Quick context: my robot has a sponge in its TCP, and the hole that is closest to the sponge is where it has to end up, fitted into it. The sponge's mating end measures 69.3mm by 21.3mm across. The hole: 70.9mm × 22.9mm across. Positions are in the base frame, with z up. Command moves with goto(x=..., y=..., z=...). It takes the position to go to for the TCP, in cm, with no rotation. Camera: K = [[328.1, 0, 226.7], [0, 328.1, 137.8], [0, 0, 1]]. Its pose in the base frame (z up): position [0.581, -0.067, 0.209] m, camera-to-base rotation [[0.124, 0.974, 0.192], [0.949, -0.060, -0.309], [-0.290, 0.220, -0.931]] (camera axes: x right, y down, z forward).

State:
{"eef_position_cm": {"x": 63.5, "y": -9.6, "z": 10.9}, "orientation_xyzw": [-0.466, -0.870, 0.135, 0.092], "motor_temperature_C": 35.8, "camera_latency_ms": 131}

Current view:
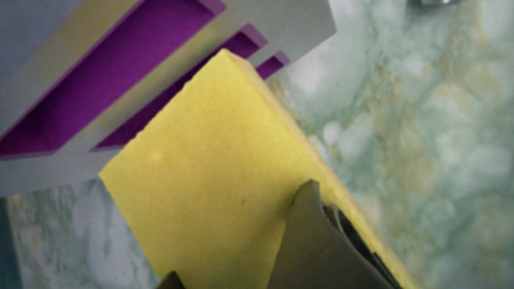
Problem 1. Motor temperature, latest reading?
35.8 C
